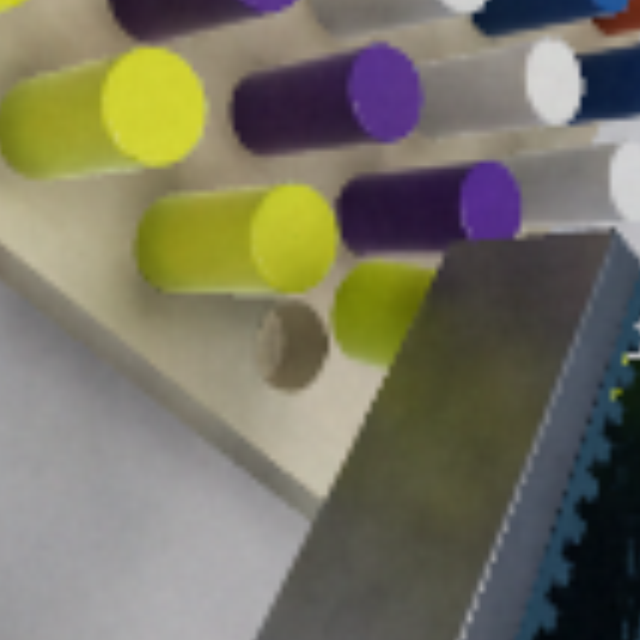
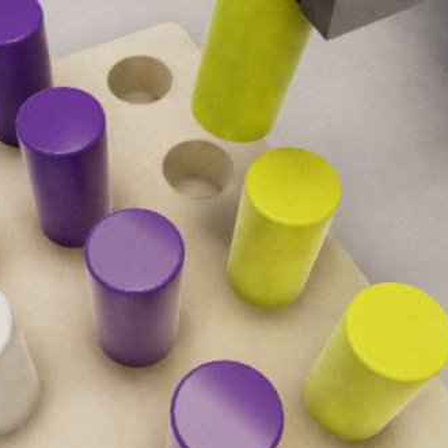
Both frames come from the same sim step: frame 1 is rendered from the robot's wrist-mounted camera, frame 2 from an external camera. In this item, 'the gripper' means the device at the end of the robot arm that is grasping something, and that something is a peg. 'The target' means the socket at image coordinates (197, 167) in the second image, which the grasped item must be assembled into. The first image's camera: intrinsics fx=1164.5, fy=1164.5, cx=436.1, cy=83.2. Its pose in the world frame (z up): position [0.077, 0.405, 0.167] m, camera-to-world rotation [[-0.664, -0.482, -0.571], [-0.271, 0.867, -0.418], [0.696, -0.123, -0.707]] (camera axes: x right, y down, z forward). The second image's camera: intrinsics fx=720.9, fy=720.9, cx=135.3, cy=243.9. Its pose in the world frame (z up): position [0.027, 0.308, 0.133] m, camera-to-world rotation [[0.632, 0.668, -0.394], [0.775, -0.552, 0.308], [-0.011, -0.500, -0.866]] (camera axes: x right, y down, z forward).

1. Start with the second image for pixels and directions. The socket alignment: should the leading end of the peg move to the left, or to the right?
Left
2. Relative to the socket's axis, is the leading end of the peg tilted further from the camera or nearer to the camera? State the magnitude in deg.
5° nearer
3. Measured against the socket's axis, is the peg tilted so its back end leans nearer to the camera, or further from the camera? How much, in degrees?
5° further
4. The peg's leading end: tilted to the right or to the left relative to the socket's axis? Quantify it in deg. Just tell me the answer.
6° left
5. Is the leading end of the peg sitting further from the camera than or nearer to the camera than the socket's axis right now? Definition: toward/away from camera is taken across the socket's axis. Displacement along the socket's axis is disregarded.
Nearer
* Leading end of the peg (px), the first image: (372, 312)
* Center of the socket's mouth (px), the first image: (293, 346)
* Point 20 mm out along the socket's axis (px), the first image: (376, 351)
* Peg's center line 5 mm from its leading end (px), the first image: (394, 316)
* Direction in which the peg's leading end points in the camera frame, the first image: [-0.64, 0.02, 0.77]
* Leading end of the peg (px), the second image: (233, 110)
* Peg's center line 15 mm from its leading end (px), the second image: (256, 37)
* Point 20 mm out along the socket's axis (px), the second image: (205, 100)
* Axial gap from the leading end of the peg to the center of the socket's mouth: 0.027 m
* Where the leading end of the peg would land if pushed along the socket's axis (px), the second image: (218, 203)
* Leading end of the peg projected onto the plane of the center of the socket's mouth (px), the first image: (255, 309)
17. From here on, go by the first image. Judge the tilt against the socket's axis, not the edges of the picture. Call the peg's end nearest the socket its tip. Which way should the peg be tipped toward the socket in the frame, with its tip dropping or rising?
dropping
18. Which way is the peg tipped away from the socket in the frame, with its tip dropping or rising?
rising
